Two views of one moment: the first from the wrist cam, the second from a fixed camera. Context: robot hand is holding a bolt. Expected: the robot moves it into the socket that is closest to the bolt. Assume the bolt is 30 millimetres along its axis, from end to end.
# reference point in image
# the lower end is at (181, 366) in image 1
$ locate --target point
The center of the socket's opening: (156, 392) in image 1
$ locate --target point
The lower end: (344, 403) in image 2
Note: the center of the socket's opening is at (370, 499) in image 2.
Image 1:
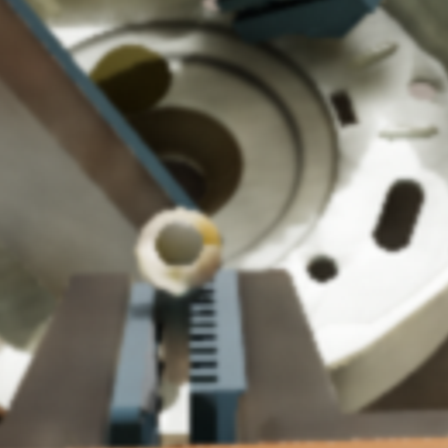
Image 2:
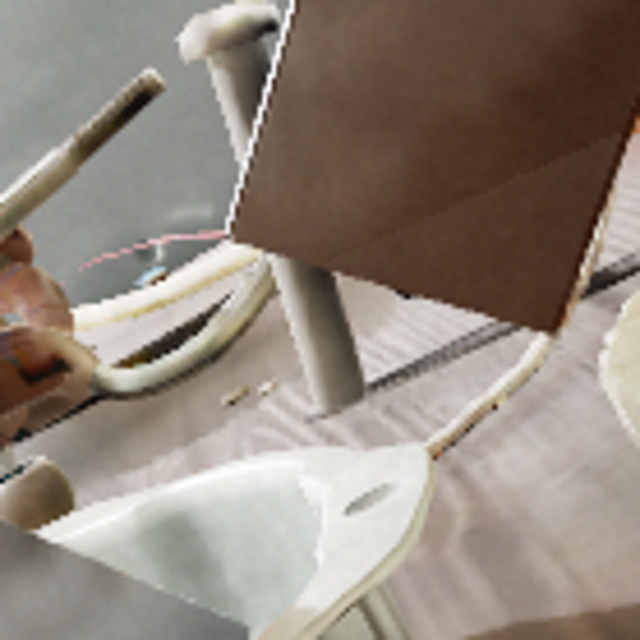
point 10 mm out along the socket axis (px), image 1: (154, 336)
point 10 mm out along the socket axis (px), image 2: (305, 386)
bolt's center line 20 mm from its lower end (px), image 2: (265, 146)
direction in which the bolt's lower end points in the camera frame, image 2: [0.33, 0.91, 0.27]
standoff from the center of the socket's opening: 0.0068 m
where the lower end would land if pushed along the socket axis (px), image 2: (388, 479)
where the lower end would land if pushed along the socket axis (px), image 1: (182, 404)
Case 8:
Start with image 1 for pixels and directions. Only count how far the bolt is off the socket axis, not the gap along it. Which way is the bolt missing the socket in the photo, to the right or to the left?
It's missing it to the right.
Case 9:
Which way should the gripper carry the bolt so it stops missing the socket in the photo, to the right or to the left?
It should carry it to the left.
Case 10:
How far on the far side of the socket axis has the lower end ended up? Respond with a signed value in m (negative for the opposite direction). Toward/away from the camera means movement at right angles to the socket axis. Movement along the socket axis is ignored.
-0.0016
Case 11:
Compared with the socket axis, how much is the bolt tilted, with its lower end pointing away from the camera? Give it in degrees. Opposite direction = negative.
12
